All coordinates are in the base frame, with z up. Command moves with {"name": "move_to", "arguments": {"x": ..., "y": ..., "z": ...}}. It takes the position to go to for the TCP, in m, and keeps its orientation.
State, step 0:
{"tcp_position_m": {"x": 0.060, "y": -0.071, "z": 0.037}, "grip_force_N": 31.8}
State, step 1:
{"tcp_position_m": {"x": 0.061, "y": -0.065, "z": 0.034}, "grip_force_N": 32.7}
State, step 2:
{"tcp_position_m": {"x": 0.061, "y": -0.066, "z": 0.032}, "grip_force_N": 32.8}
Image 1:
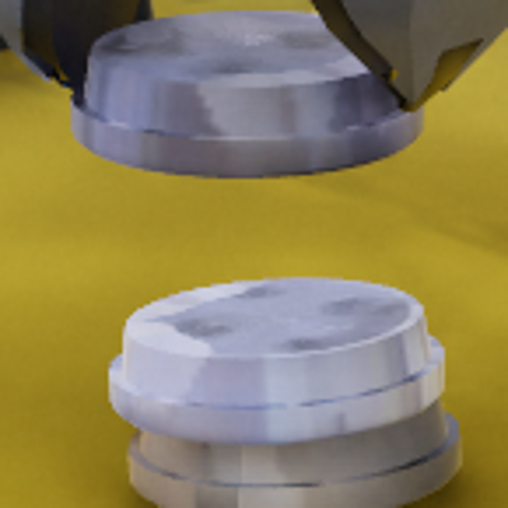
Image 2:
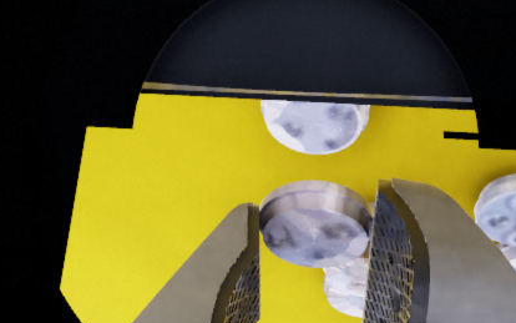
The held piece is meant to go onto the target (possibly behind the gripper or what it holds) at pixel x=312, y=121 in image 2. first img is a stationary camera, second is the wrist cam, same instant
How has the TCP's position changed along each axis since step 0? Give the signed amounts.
{"x": 0.001, "y": 0.005, "z": -0.005}

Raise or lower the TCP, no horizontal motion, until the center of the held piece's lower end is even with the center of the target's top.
{"name": "move_to", "arguments": {"x": 0.061, "y": -0.066, "z": 0.014}}
